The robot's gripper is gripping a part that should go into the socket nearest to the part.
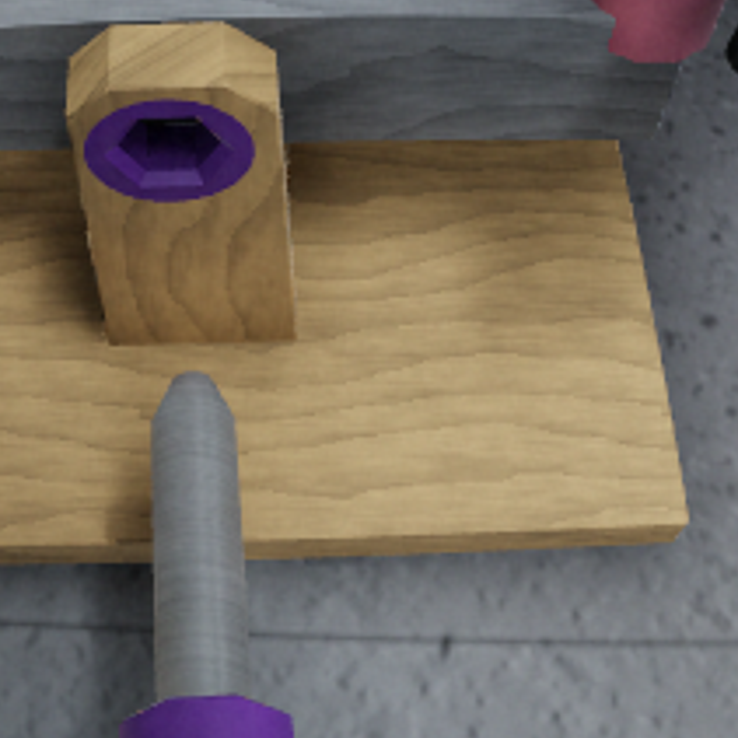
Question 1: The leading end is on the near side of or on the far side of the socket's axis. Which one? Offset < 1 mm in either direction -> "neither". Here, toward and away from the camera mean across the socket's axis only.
Far side
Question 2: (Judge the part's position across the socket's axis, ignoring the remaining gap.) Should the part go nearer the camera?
Yes
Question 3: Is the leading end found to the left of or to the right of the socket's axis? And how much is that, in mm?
2.2 mm right
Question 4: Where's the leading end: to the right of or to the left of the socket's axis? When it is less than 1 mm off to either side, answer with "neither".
Right
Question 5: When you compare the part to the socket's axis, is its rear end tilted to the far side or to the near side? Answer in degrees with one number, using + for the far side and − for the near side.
-11
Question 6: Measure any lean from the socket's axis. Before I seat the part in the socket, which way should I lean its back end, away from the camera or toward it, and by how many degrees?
Away from the camera, by 11 degrees.
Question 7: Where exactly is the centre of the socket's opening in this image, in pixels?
[169, 151]
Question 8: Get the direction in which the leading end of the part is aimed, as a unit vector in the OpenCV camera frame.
[-0.06, -0.79, 0.61]
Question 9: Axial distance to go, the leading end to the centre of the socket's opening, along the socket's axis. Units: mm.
21.7 mm
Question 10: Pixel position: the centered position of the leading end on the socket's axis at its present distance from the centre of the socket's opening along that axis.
[168, 342]
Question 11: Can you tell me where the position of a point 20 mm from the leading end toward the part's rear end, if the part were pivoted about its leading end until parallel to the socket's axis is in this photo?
[193, 579]
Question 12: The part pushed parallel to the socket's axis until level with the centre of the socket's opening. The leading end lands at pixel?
[190, 197]
